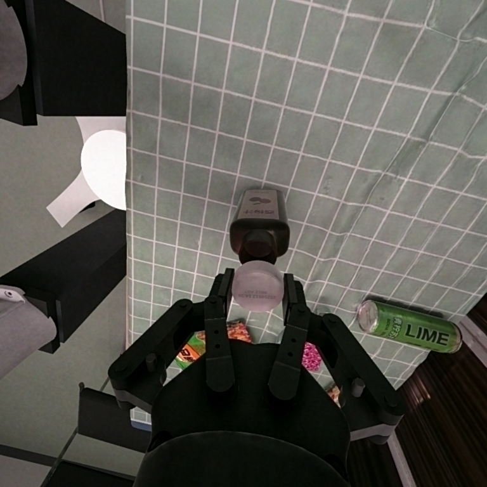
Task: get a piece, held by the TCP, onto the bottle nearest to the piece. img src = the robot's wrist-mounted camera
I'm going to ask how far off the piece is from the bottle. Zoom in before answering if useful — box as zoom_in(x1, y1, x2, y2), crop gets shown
zoom_in(210, 210, 320, 320)
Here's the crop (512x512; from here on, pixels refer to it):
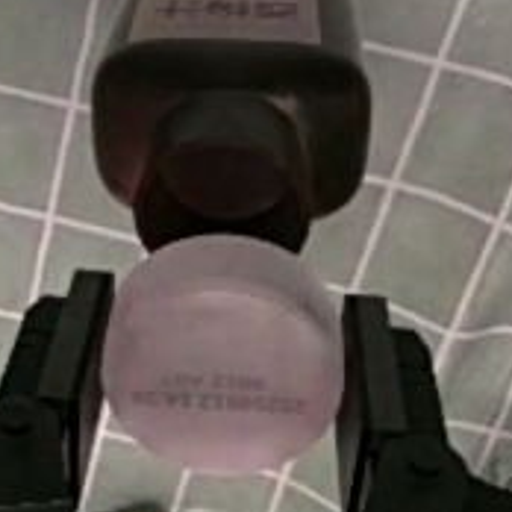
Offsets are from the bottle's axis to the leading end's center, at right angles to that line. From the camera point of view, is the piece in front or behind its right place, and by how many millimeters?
Behind, 10 mm
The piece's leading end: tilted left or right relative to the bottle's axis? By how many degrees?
0 deg
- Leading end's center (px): [224, 331]
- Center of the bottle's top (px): [221, 216]
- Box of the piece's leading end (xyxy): [109, 233, 341, 421]
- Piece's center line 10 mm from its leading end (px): [222, 366]
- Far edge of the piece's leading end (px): [216, 421]
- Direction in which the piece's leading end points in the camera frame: [0.10, -0.46, 0.88]
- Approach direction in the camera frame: [0.10, -0.47, 0.88]
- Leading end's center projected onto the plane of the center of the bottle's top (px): [230, 260]
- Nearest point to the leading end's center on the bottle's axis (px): [215, 284]
